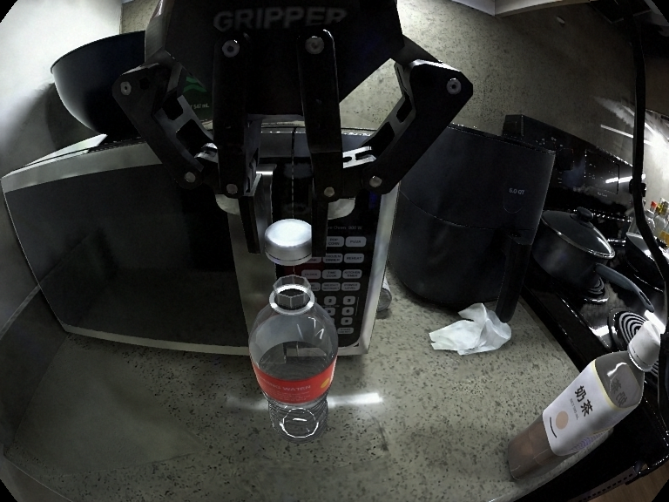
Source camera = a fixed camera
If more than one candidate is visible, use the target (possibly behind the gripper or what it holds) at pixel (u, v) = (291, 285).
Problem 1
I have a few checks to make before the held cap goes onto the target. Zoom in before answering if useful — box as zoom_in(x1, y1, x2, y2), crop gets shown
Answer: zoom_in(210, 190, 340, 320)
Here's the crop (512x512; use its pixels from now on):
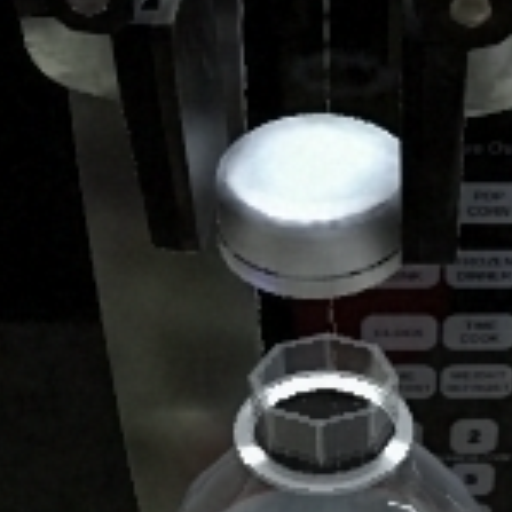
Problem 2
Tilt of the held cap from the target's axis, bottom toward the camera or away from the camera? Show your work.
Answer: If it were straight, the held cap would be seen about 59° from end-on
It's seen about 51° from end-on
Its top leans 59 - 51 = 8° toward the camera, so its bottom points away from the camera
Answer: Away
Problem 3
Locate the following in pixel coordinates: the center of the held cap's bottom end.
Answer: [317, 233]
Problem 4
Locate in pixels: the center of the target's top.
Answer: [323, 376]
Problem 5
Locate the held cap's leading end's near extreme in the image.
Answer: [319, 301]
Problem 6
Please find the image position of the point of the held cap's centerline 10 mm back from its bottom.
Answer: [313, 175]
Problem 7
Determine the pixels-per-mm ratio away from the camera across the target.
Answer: 4.0
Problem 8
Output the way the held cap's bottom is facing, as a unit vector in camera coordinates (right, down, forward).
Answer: [-0.05, 0.77, 0.63]
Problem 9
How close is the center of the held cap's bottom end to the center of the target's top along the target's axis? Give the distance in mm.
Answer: 25.7 mm
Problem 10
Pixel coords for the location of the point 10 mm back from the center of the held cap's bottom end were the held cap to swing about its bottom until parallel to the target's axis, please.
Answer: [315, 170]
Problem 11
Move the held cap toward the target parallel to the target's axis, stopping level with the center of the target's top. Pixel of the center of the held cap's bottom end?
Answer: [322, 377]
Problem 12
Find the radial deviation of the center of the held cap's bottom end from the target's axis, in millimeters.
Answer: 0.3
